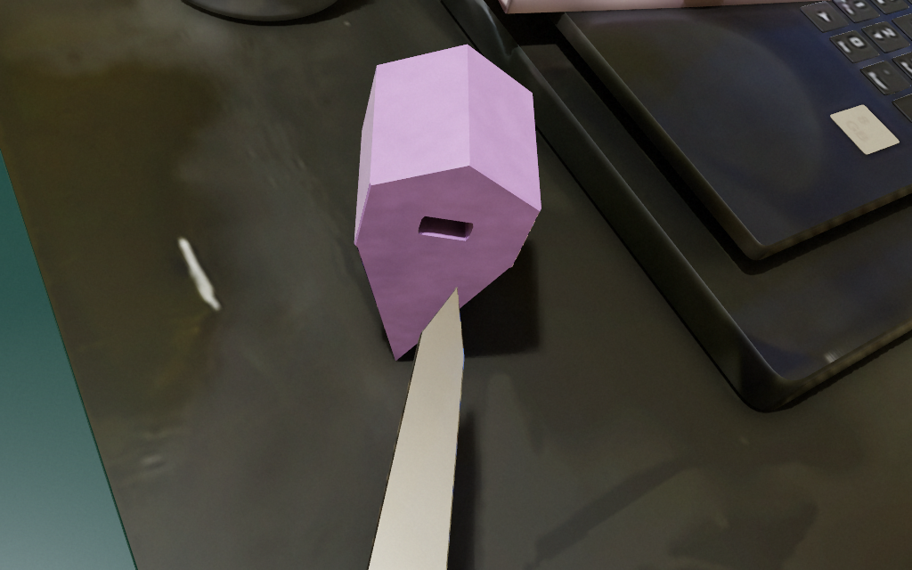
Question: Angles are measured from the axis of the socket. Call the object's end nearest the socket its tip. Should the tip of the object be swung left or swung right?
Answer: It should be swung left.
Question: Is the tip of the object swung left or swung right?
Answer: It's swung right.
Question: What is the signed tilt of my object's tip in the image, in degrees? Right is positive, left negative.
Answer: 12°
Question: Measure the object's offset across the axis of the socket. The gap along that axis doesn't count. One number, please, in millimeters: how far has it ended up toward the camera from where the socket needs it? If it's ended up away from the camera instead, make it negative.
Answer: +3.2 mm
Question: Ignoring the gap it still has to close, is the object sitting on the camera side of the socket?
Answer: Yes
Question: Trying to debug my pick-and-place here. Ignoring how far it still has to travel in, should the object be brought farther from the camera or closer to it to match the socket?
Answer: Farther
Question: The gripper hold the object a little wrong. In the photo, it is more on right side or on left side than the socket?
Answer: Right side
